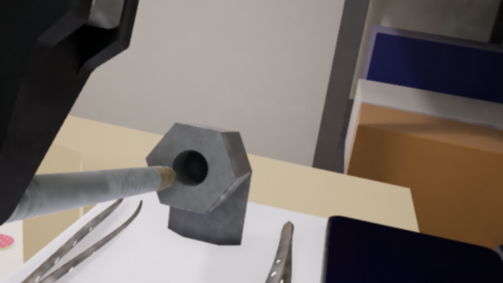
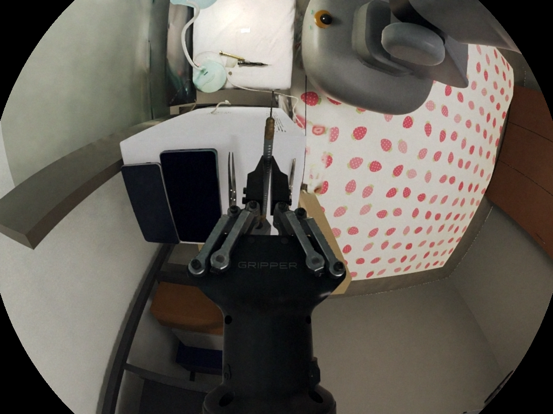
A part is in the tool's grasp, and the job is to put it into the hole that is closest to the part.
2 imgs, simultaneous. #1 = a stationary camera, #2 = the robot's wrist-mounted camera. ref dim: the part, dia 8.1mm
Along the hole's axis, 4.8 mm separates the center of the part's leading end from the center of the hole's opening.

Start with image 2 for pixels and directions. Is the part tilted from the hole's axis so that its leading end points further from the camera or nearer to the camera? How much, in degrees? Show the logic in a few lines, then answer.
Leading end at (262, 220)
50 mm back along its center line: (264, 193)
If it were straight, that would be at (264, 192)
The difference has a component of 1.4 px nearer to the camera
At about 0.63 px/mm, that's 1.4 / 0.63 = 2.2 mm
Its rear end leans asin(2.2 / 50) = 3° that way, so its leading end points further from the camera
Answer: 3 deg further
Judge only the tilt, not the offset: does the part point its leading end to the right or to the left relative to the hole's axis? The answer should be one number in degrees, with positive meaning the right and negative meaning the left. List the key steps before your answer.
Leading end at (262, 220)
50 mm back along its center line: (264, 193)
If it were straight, that would be at (264, 192)
The difference has a component of 0.3 px to the right
At about 0.91 px/mm, that's 0.3 / 0.91 = 0.3 mm
Its rear end leans asin(0.3 / 50) = 0° that way
Answer: 0
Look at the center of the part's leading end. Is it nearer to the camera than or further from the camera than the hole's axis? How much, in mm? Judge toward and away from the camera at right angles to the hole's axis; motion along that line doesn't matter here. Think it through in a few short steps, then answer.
Image 2: leading end at (262, 220), hole at (257, 224)
Image 1: leading end at (167, 176), hole at (190, 168)
Let g be the gap along the axis, d the offset away from image 2's camera, and s the offset to the right in image 2
s ≈ 6.2 mm
In image 2 it looks 6.1 mm out along the axis: 0.6 g + 0.8 d - 0.02 s = 6.1
In image 1 it looks 0.8 mm across the axis (down is positive): 0.89 d - 0.45 s = 0.8
Solving: g = 5.0 mm, d = 4.0 mm
Answer: 4.0 mm further
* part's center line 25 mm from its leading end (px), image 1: (141, 180)
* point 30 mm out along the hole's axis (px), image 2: (258, 209)
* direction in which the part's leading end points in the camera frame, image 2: [-0.09, 0.63, 0.77]
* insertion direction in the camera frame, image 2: [-0.09, 0.67, 0.74]
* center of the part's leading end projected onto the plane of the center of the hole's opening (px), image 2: (262, 222)
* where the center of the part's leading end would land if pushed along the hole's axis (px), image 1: (172, 175)
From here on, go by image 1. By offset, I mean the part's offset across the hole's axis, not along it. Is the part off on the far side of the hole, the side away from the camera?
Yes
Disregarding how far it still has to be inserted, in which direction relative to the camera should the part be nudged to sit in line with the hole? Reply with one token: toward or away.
toward
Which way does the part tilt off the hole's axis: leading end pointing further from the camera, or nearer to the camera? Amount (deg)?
1 deg further
